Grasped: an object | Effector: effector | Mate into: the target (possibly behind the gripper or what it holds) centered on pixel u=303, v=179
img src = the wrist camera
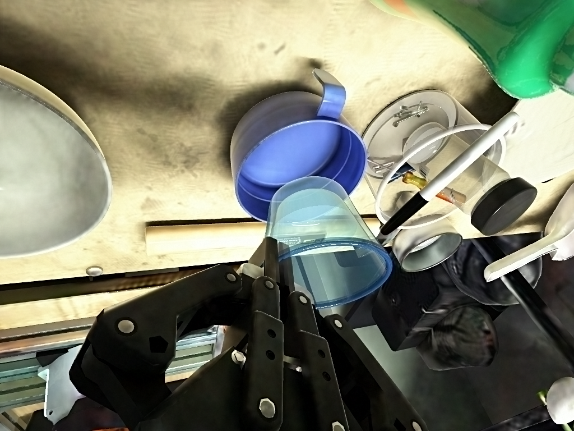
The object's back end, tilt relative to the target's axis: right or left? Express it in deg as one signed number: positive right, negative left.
-9
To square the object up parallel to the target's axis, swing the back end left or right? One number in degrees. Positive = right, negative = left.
+9
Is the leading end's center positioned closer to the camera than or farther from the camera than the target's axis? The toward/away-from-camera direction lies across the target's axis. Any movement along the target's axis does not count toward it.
closer
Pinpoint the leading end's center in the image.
[307, 201]
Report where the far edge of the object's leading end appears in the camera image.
[316, 221]
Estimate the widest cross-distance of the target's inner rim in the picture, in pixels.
134
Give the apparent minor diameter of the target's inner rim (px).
92
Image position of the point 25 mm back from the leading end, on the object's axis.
[313, 230]
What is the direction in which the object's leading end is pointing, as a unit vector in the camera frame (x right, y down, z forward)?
[-0.12, -0.79, 0.61]
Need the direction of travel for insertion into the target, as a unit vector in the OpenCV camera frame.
[-0.27, -0.73, 0.62]
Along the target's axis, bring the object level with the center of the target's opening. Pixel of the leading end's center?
[293, 168]
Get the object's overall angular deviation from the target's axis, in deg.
9
